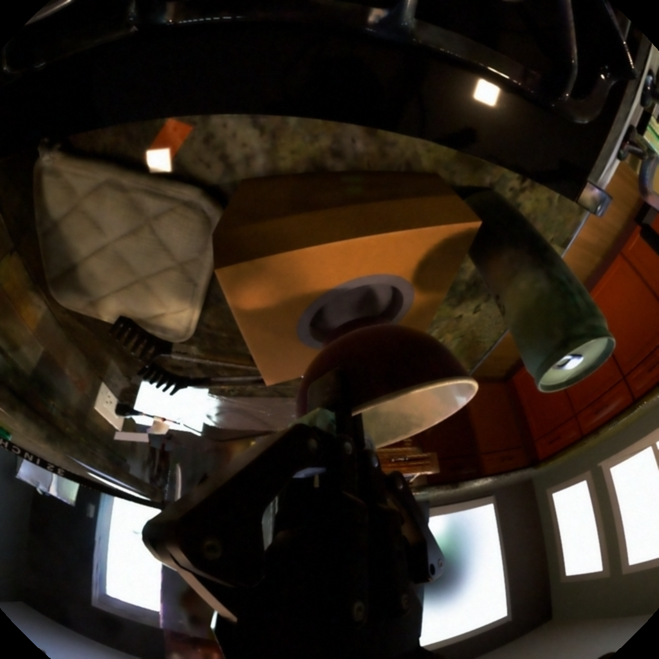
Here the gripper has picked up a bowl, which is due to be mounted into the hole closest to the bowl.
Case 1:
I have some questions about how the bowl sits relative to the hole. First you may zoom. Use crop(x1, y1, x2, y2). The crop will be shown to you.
crop(210, 250, 470, 510)
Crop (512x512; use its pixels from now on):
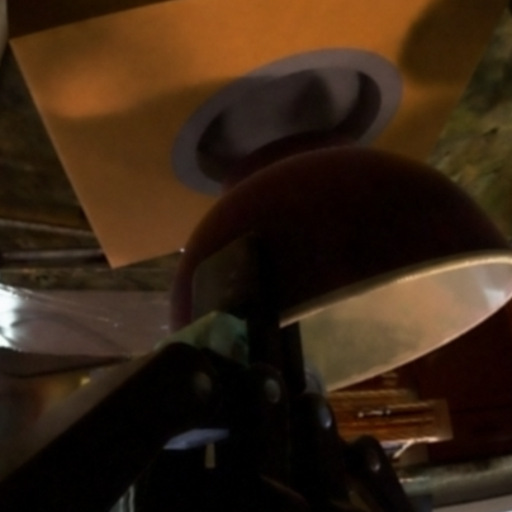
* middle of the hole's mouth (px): [291, 133]
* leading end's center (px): [291, 177]
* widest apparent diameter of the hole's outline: 198 px
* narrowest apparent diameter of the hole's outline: 98 px
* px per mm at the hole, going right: 2.8
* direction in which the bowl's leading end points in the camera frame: [-0.26, -0.79, 0.55]
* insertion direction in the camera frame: [-0.30, -0.82, 0.49]
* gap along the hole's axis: 1.4 cm
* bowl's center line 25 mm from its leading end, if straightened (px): [317, 241]
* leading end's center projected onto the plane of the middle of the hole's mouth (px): [278, 144]
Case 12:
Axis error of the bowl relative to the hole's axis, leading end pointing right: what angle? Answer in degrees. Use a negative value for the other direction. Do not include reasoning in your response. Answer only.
1
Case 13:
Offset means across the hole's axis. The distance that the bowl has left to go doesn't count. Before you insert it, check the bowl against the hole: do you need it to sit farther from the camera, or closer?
Closer
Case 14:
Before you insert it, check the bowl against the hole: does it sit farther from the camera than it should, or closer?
Farther
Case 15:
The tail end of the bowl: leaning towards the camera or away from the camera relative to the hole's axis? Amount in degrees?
4 degrees towards
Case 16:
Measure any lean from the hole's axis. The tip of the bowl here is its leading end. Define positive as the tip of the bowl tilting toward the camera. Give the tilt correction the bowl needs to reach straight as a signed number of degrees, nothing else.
4
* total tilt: 5 degrees
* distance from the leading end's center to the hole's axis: 0.7 cm
